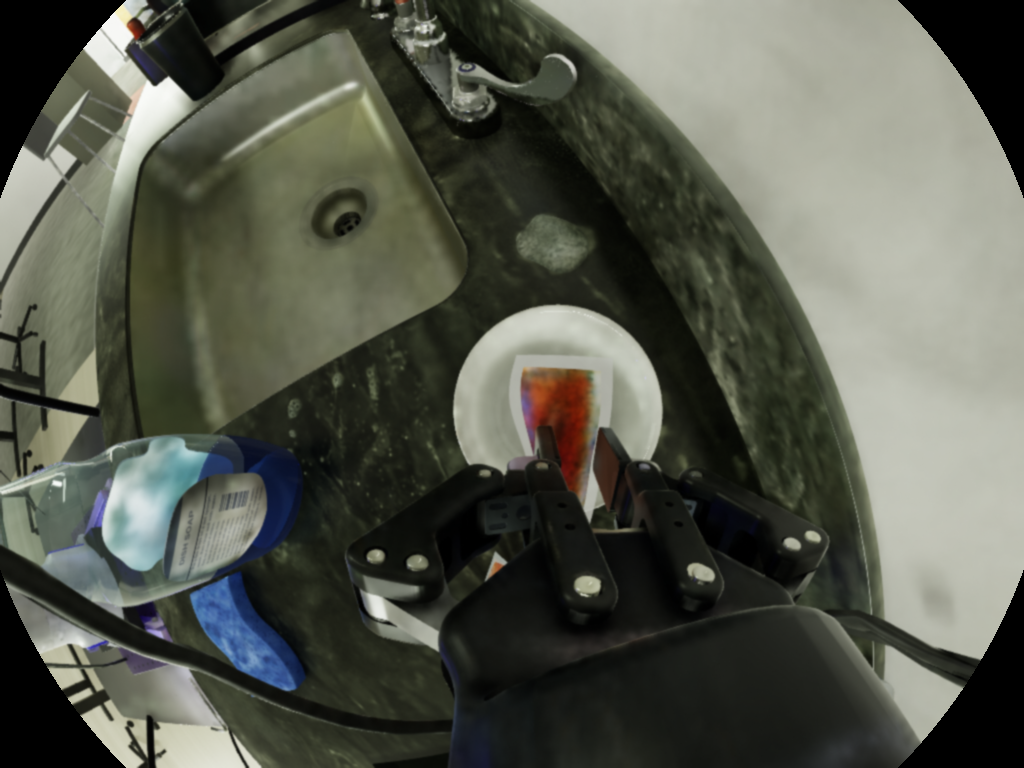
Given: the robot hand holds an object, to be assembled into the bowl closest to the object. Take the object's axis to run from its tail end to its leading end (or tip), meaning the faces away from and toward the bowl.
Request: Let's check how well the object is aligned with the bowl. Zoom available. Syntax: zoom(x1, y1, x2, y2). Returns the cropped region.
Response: zoom(350, 308, 810, 768)
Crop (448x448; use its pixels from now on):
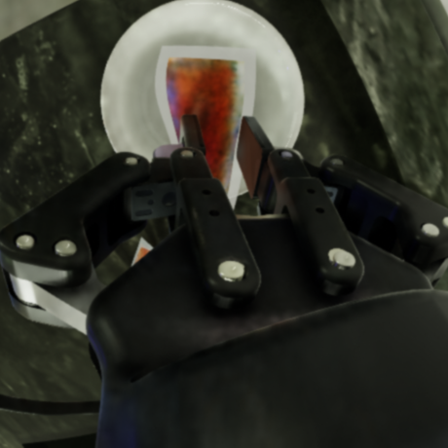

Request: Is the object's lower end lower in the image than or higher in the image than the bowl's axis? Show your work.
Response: Leading end at (196, 142), bowl at (206, 97)
Gap along the axis ≈ 27.0 mm
Pushed straight in, it lands at (191, 140)
Its miss has a component of 43.6 px down in the image
Scale that way ≈ 1.8 px/mm
Offset = 43.6 / 1.8 = 24.2 mm
Final answer: Lower

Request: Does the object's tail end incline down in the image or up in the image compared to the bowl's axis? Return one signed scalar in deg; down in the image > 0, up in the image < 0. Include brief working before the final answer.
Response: Leading end at (196, 142)
10 mm back along its center line: (198, 150)
If it were straight, that would be at (199, 143)
The difference has a component of 6.4 px down in the image
At about 2.19 px/mm, that's 6.4 / 2.19 = 2.9 mm
Its tail end leans asin(2.9 / 10) = 17° that way, so its leading end points up in the image
Final answer: 17

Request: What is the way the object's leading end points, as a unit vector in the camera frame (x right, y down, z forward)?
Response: [0.01, -0.15, 0.99]

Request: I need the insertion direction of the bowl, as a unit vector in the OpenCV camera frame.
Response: [0.00, 0.14, 0.99]

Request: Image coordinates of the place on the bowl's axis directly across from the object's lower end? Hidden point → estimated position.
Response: (213, 92)
